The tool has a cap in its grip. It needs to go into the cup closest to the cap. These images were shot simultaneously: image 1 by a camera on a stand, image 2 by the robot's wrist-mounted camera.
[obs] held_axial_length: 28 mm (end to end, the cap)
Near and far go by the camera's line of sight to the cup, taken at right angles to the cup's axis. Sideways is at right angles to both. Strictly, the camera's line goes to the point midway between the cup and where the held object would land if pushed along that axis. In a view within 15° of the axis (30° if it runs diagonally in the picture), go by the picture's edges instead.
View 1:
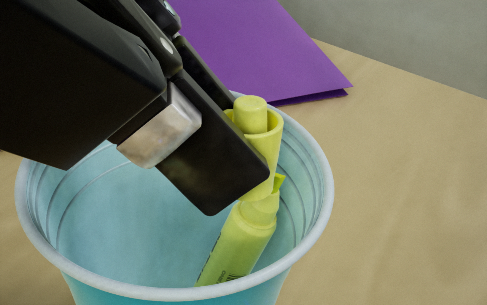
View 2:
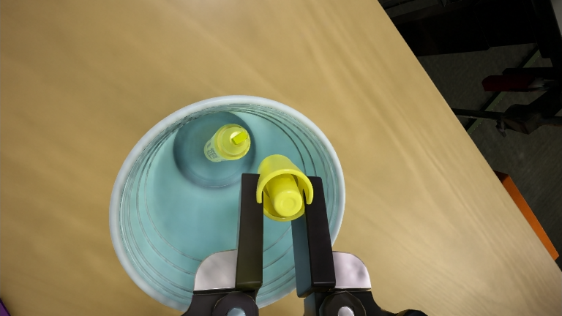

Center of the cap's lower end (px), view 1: [248, 186]
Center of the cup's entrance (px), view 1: [179, 165]
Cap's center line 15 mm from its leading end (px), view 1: [249, 142]
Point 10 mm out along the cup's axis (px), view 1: [180, 140]
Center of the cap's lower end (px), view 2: [276, 172]
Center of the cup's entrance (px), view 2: [241, 217]
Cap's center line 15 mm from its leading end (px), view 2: [281, 187]
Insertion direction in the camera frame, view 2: [-0.29, -0.26, 0.92]
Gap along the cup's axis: 2.4 mm
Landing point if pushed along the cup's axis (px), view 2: [274, 170]
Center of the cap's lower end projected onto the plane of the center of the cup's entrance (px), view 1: [247, 192]

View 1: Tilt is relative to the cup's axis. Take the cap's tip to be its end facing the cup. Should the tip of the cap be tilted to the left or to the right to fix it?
The tip should be tilted to the left.

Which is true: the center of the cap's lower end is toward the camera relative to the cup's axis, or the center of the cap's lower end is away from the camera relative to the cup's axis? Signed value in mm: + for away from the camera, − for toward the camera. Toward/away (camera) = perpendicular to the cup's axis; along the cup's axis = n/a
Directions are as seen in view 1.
-10.3

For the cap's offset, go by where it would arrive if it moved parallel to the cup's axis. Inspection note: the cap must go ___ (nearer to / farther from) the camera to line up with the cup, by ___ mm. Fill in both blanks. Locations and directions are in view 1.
Farther from, 10.3 mm

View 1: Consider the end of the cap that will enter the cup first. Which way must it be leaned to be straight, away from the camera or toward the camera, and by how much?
Away from the camera, 8°

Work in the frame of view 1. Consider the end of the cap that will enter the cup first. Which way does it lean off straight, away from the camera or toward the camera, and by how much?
Toward the camera, 8°
